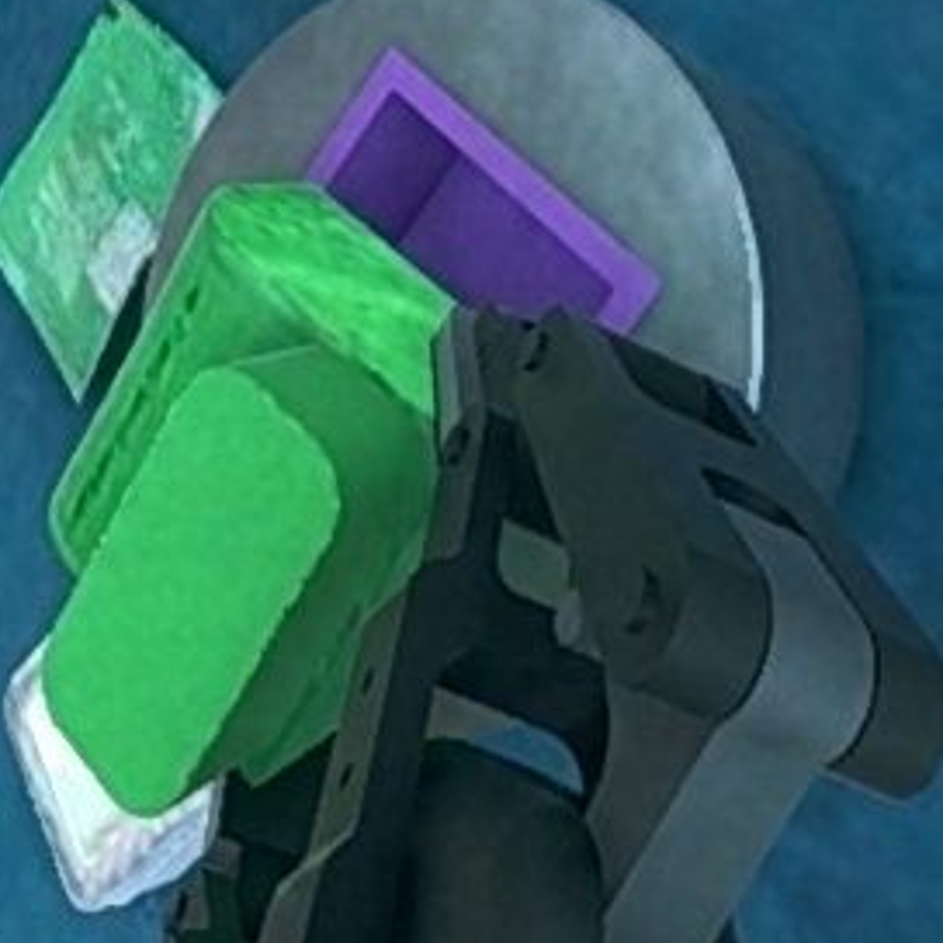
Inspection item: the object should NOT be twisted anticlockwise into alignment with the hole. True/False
True
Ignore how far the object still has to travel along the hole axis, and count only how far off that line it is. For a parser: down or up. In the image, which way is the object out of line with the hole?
down
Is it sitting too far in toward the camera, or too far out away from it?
Too far in toward the camera
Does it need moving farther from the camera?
Yes.
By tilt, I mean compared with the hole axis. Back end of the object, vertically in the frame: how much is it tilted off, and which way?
10°, down
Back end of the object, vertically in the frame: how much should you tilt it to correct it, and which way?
10°, up
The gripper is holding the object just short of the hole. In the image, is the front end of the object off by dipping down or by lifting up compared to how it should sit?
up
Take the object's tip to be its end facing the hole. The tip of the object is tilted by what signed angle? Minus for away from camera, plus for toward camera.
-4°
